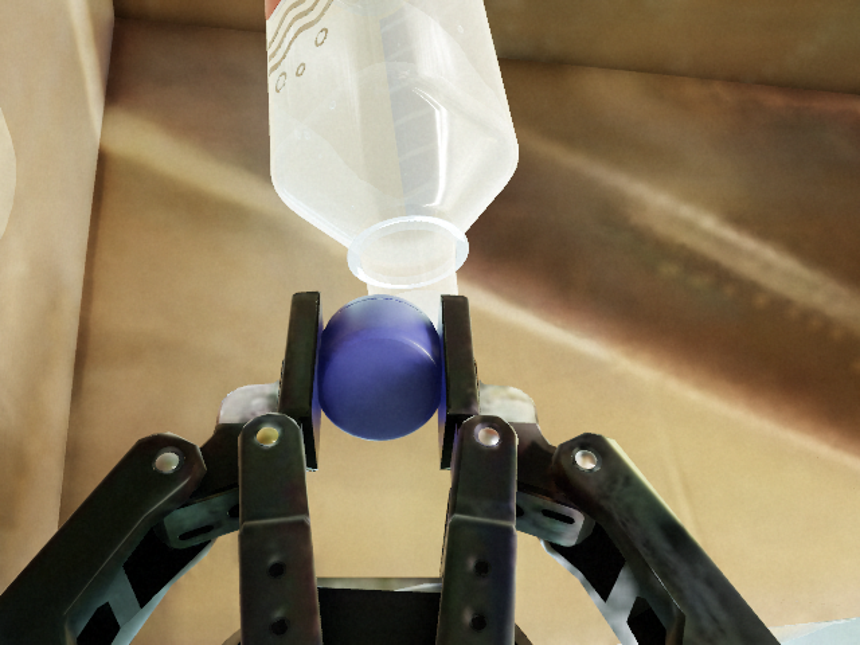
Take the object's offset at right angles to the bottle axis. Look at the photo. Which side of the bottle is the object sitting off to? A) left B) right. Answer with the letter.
A
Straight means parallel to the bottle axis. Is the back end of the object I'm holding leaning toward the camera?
Yes.
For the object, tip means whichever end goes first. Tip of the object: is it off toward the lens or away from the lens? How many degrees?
Away from the lens, 37.4°
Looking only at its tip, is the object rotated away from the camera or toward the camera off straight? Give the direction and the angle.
Away from the camera, 37.4°
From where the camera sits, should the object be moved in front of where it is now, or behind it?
behind
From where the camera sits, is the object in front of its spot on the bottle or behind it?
in front
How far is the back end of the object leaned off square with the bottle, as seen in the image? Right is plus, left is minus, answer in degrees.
-1.8°
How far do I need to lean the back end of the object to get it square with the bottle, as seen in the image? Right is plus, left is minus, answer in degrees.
1.8°
